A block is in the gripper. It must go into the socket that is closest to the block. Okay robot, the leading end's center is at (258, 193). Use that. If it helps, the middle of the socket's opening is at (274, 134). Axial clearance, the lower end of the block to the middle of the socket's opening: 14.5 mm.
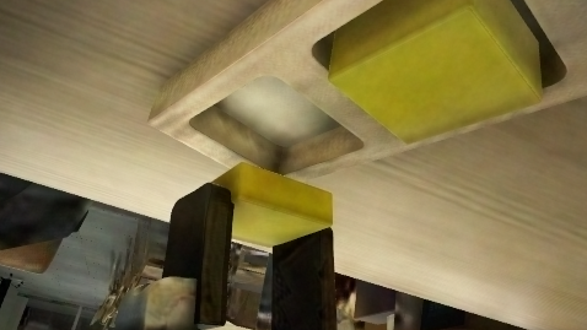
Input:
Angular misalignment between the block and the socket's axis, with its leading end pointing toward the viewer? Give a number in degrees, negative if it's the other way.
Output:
0
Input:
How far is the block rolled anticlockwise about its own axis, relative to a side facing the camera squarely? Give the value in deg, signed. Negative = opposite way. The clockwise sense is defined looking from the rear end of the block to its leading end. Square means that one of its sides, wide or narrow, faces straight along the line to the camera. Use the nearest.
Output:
-33
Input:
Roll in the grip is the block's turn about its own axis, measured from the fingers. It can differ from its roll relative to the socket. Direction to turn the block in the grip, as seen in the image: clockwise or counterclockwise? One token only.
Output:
clockwise
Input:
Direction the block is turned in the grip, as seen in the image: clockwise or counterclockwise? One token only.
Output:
counterclockwise
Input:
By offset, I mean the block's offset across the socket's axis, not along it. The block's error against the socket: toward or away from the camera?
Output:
Away
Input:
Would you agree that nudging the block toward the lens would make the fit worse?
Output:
No
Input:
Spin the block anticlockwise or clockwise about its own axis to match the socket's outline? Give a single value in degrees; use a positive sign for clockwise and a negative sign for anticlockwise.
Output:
6
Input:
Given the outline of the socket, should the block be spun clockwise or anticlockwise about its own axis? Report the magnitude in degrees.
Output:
clockwise, 6°
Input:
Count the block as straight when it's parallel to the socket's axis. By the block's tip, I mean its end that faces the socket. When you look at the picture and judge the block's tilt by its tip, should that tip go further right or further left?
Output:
The tip should go further right.
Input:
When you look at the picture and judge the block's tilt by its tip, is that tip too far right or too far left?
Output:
The tip is too far left.
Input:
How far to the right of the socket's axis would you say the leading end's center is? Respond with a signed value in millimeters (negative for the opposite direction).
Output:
-1
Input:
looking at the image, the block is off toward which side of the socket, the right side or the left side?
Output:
the left side
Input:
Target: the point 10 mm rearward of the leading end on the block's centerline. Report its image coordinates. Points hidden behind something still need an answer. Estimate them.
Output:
(257, 224)
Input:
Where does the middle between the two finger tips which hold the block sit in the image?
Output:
(256, 210)
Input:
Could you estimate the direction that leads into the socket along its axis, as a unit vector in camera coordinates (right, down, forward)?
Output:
[0.18, -0.90, 0.39]
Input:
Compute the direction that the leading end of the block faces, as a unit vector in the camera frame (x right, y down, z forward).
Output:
[0.04, -0.92, 0.38]
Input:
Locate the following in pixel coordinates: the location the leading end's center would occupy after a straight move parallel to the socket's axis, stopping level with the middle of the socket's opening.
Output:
(267, 152)
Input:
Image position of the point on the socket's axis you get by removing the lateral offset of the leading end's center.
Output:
(265, 178)
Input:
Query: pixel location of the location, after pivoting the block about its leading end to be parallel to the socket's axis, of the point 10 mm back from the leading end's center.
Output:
(252, 223)
